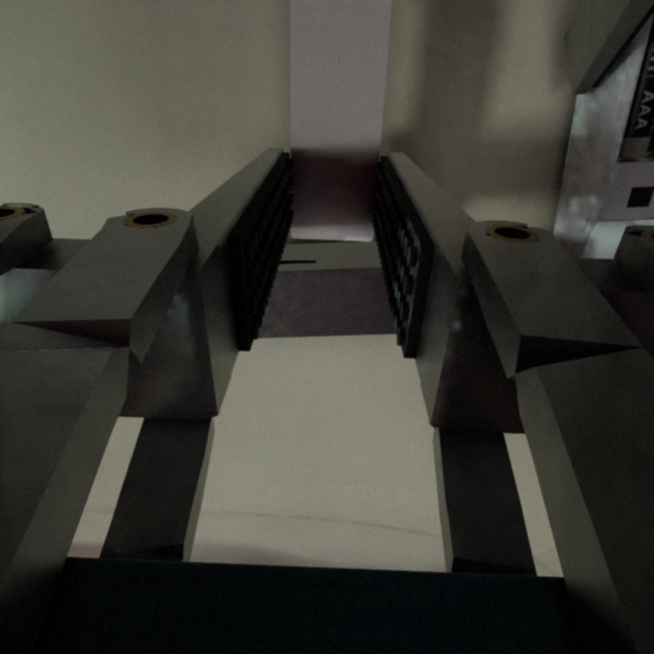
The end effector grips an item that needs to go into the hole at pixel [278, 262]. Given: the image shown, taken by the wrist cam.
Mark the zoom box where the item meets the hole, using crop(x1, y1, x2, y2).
crop(150, 0, 510, 360)
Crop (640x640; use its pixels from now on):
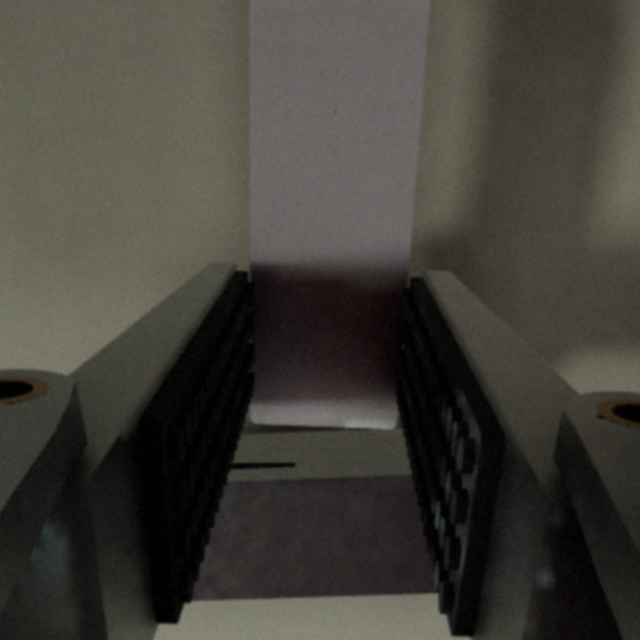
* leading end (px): [323, 425]
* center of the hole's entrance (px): [228, 466]
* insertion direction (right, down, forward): [0.05, 0.91, 0.42]
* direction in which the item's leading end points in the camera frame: [-0.03, 0.91, 0.41]

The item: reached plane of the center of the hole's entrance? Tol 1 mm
no
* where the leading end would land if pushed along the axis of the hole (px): [326, 478]
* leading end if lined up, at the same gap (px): [223, 416]

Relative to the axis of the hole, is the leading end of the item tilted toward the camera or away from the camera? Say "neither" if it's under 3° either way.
neither

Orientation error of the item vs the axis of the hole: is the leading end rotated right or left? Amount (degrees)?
5° left

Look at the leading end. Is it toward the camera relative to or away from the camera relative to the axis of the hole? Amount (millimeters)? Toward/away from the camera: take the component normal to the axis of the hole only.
12.5 mm toward

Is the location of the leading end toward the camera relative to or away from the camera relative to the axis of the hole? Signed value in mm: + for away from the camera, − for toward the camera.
-12.5
